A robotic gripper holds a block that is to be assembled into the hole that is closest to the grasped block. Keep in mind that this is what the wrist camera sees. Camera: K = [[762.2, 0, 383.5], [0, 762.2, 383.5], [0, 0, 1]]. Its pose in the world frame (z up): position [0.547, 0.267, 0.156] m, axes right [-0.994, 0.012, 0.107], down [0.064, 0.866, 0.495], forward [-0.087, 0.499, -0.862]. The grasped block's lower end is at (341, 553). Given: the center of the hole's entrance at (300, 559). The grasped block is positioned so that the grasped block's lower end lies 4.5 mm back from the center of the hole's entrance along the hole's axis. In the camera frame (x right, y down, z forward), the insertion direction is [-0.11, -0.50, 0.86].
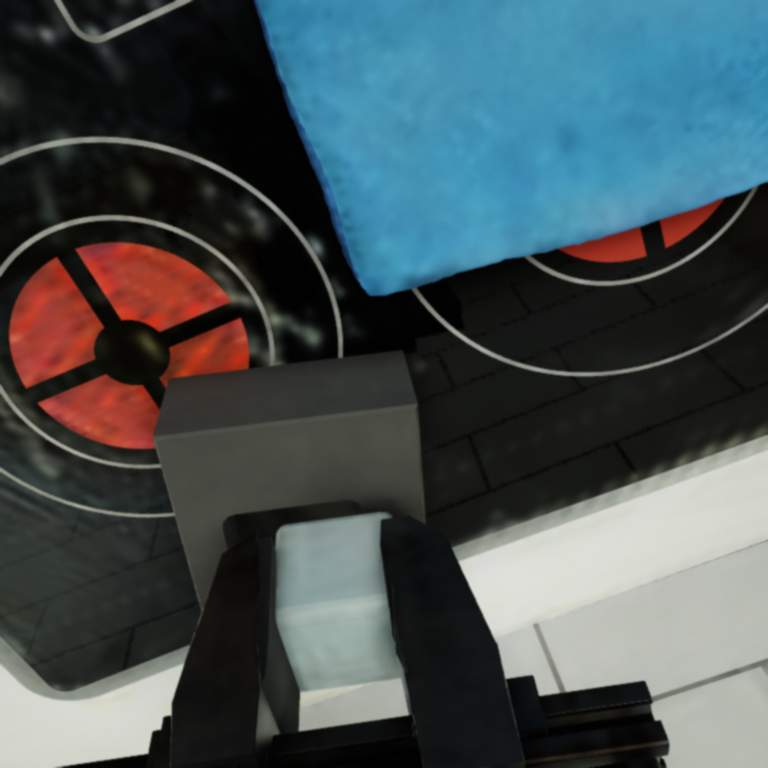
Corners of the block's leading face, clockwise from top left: (275, 521), (391, 505), (403, 583), (295, 597)
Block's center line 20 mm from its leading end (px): (345, 631)
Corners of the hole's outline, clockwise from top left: (219, 516), (360, 498), (372, 599), (243, 616)
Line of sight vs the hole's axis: 43°
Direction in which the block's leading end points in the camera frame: [-0.08, -0.57, 0.82]
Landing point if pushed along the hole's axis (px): (340, 539)

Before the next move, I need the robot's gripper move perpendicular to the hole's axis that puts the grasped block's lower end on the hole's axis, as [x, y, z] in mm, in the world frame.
[9.2, 4.9, 0.0]

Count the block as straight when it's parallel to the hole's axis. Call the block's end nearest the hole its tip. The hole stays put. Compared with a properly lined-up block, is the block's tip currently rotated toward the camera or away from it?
The tip is rotated 5° toward the camera.

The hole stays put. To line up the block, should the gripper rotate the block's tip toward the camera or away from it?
Rotate the tip 5° away from the camera.

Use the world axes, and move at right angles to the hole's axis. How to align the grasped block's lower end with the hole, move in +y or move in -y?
+y

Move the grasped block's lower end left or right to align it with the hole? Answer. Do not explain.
Left

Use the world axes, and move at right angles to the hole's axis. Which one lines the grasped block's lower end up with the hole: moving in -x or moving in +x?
+x

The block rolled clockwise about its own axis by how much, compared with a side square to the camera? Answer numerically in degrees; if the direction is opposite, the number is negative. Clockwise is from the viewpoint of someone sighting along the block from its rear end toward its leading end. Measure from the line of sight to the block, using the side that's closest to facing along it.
-6

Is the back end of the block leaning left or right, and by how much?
Left, 2°

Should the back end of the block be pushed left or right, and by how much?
Right, 2°

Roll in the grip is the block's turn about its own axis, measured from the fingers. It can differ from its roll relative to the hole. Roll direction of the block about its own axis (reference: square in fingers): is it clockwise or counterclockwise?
Clockwise

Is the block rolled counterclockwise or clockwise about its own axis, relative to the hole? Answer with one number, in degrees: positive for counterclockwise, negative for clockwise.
2

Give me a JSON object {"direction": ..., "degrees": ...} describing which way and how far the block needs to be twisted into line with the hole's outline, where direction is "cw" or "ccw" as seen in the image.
{"direction": "cw", "degrees": 2}

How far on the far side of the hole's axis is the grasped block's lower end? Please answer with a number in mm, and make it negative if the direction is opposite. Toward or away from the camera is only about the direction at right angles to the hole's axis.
-5.1

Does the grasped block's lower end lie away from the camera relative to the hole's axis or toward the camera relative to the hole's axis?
Toward
